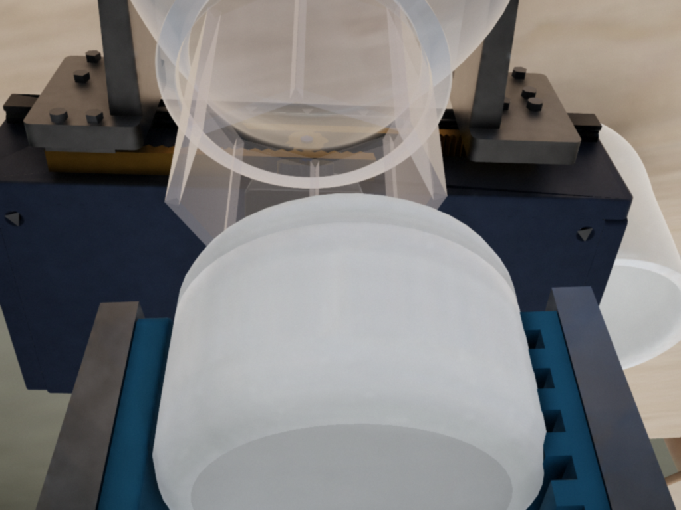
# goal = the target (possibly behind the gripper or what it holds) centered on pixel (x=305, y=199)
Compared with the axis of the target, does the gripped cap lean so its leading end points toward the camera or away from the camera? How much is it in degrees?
Away, 5°
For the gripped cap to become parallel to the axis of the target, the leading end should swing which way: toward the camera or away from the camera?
Toward
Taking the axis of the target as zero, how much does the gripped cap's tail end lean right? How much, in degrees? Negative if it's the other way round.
1
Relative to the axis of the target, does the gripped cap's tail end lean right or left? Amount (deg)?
Right, 1°
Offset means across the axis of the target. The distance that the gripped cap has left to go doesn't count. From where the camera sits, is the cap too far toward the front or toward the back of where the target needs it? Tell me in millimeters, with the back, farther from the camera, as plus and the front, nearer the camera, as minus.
+7.9 mm
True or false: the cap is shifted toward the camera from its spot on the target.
False
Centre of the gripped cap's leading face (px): (346, 298)
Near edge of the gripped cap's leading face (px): (350, 181)
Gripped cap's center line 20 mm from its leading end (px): (351, 484)
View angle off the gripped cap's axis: 51°
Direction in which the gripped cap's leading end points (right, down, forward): [-0.02, -0.74, 0.68]
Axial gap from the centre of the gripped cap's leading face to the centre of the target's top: 6.3 mm
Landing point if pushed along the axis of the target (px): (345, 249)
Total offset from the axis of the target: 8.9 mm
